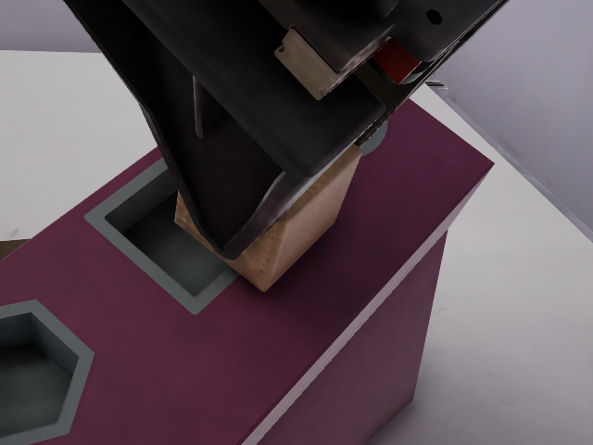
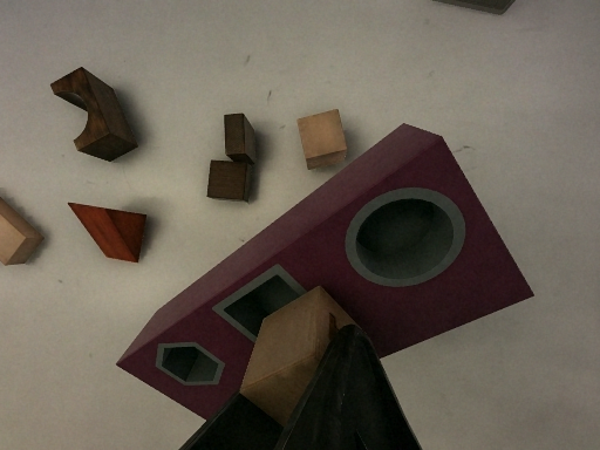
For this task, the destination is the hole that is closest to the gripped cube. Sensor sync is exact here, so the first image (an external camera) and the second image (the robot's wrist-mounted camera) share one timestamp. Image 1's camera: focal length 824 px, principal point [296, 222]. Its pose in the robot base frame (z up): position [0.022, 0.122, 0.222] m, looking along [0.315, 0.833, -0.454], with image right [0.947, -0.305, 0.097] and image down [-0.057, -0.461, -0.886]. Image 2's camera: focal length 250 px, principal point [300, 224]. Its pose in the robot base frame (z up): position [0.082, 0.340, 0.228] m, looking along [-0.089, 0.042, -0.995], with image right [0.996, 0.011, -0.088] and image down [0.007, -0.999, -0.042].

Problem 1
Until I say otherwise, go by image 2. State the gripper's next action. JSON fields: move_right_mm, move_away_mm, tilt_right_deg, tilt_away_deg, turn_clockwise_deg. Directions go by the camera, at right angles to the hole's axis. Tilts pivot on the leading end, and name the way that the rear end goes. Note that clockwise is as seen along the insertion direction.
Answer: {"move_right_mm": -16.5, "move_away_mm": -0.5, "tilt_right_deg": 2, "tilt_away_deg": 2, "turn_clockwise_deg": 1}
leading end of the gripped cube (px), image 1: [255, 222]
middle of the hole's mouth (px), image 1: [191, 220]
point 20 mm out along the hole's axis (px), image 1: [202, 175]
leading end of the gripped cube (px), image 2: [314, 325]
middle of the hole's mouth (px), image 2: [274, 316]
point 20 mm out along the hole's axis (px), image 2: [264, 361]
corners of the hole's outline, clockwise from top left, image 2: [222, 309], [277, 273], [328, 322], [272, 350]
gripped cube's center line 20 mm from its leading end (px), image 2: [309, 372]
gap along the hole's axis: 1.6 mm
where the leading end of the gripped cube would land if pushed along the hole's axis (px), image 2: [314, 322]
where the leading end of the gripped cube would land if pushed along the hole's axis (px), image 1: [254, 226]
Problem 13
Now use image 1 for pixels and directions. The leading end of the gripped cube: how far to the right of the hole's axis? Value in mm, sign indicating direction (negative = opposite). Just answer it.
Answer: 15.9
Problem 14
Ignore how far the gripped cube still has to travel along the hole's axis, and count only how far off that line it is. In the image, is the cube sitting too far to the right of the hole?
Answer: Yes
